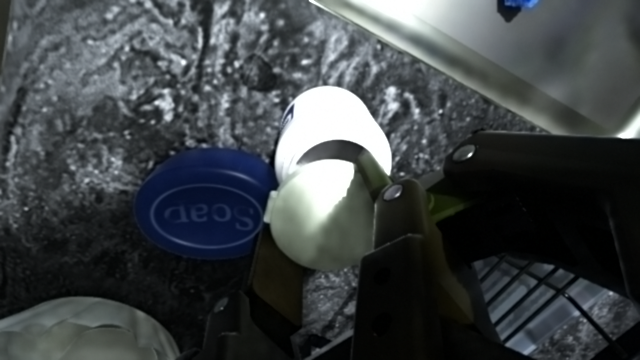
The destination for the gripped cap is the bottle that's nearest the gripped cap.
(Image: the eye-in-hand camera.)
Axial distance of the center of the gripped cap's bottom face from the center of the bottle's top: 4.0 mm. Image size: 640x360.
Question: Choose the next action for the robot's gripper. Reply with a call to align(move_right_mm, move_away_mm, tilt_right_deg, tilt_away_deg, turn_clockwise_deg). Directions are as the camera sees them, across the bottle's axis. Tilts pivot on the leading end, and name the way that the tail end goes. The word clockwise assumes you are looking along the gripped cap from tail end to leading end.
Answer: align(4.9, -10.1, 0, 0, 0)
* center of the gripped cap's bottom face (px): (328, 212)
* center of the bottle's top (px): (336, 182)
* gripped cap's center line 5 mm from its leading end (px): (329, 219)
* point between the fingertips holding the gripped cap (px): (327, 211)
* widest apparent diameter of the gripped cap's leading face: 114 px
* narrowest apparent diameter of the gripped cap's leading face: 99 px
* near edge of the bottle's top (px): (328, 135)
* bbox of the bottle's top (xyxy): [287, 134, 385, 224]
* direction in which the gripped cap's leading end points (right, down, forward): [-0.05, -0.42, 0.90]
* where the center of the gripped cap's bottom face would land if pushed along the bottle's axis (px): (328, 207)
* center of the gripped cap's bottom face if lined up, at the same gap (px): (337, 186)
